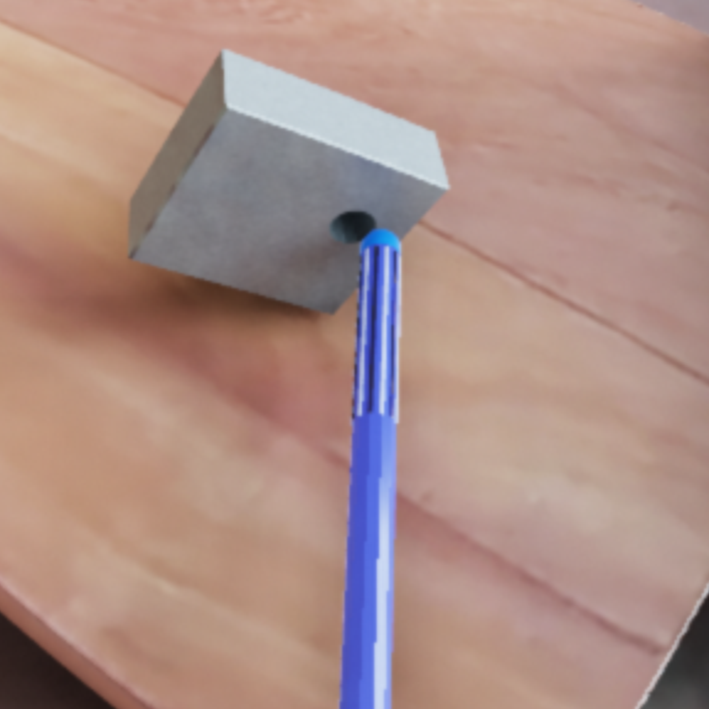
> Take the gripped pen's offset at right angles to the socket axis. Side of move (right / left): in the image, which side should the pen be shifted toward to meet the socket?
Left

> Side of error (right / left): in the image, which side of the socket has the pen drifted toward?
Right

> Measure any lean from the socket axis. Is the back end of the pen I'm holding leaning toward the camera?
Yes.

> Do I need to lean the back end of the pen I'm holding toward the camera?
No.

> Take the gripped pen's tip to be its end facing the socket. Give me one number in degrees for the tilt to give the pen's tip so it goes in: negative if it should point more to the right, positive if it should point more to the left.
+10°
